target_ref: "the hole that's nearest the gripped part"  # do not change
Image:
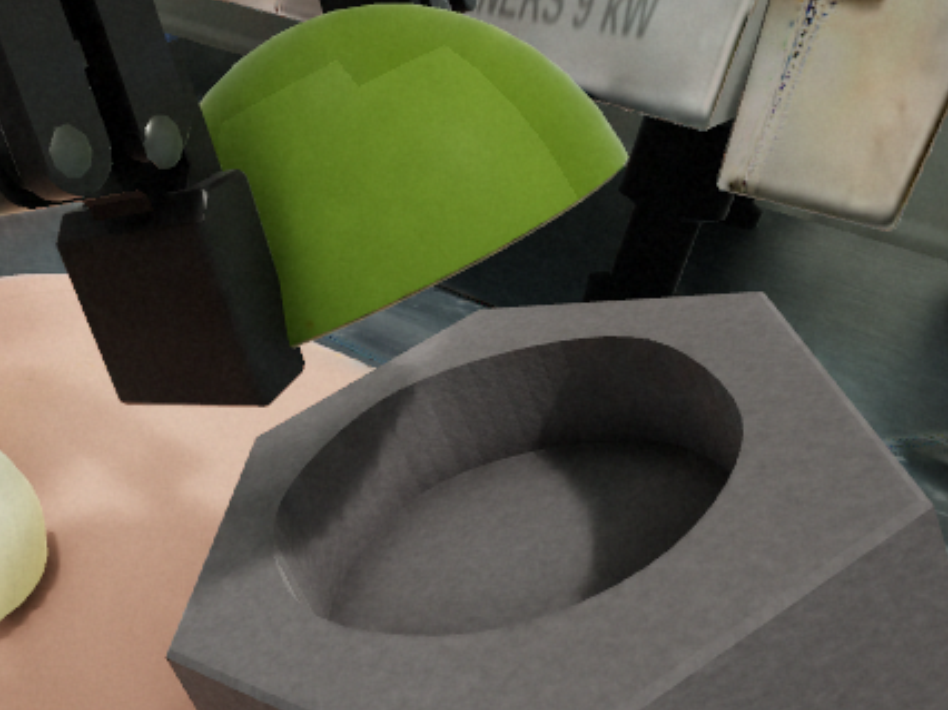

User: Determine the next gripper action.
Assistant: Swing the gripped part's back end 2.8° right and 11.0° to the near side, pivoting on its leading end. Shift the gripped part 1 mm right and 2 mm to the near side. Then push it straight in.
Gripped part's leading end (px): (390, 263)
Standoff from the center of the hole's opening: 27 mm
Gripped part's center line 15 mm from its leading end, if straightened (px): (338, 146)
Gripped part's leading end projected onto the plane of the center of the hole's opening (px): (473, 452)
